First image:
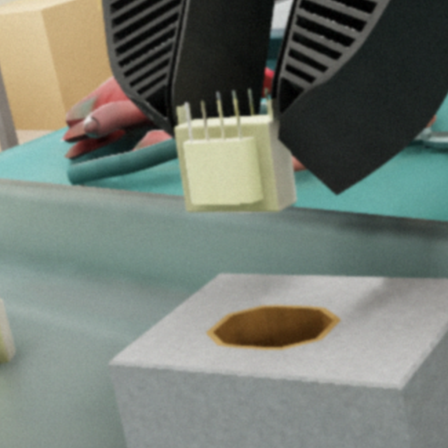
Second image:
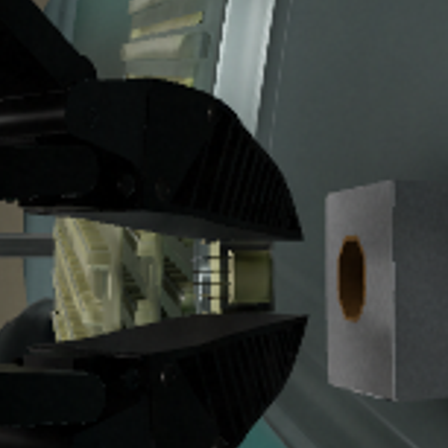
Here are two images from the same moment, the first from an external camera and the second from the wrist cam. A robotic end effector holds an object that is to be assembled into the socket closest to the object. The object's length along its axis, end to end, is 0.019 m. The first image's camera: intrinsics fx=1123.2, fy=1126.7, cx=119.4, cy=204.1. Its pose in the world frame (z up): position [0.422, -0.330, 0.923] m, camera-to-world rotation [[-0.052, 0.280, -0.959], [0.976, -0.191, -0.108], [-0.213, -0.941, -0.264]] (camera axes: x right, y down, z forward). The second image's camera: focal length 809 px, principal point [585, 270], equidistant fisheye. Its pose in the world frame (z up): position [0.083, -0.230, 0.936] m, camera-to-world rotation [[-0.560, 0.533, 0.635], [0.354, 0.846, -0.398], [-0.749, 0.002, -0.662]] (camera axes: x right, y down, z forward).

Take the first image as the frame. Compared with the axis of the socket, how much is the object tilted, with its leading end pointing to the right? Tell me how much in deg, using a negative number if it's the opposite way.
-3
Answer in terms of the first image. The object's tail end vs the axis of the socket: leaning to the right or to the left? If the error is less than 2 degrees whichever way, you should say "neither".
Right
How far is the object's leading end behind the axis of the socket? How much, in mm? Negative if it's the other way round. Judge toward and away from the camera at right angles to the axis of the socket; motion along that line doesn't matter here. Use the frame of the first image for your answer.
-1.0
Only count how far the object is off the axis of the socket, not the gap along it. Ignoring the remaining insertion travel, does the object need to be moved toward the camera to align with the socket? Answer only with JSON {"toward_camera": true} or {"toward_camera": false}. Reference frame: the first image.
{"toward_camera": false}
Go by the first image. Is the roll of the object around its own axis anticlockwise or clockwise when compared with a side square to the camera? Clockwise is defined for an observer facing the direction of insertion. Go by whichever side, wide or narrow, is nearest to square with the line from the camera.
Clockwise
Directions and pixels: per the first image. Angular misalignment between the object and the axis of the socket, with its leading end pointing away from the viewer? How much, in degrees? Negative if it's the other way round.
-4
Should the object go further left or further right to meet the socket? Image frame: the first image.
right
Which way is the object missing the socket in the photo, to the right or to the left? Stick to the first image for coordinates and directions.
It's missing it to the left.
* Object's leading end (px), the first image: [241, 208]
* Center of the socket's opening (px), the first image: [272, 326]
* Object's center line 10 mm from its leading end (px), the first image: [233, 148]
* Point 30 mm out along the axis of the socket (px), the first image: [239, 157]
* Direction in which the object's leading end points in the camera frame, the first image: [0.15, 0.97, 0.19]
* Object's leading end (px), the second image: [269, 276]
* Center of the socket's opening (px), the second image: [351, 278]
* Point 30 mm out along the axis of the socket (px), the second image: [239, 279]
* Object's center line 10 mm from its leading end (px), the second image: [232, 277]
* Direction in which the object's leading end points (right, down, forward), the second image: [0.68, -0.01, 0.73]
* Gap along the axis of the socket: 21.8 mm
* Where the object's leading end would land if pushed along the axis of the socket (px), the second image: [348, 276]
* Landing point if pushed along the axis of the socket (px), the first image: [265, 330]
